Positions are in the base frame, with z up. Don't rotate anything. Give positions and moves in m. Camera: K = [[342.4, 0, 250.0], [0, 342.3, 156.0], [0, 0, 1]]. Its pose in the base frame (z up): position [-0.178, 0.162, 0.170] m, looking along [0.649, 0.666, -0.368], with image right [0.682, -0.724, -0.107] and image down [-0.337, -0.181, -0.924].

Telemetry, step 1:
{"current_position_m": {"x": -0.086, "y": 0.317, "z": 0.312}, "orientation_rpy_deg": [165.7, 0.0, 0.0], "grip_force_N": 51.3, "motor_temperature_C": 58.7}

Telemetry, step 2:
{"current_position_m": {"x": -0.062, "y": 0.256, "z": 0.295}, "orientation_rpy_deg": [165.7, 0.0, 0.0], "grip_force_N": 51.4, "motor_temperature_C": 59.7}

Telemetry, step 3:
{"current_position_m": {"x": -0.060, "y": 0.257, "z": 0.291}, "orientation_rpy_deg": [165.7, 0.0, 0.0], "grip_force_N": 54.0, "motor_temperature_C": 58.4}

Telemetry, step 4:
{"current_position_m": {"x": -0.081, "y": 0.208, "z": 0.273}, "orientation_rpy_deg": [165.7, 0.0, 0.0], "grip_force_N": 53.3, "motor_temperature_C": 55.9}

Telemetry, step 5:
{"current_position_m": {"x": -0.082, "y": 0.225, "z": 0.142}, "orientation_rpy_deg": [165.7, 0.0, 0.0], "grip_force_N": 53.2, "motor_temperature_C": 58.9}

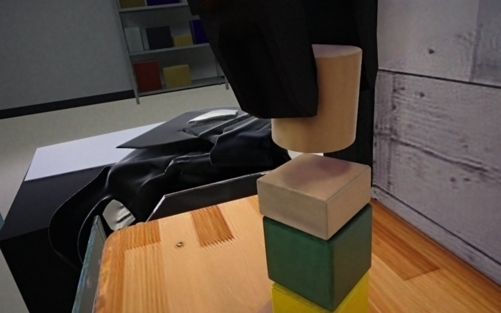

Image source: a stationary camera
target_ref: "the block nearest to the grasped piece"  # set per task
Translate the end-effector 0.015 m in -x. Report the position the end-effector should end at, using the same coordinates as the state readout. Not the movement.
{"x": -0.097, "y": 0.225, "z": 0.142}
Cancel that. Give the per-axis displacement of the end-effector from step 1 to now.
{"x": 0.004, "y": -0.092, "z": -0.170}
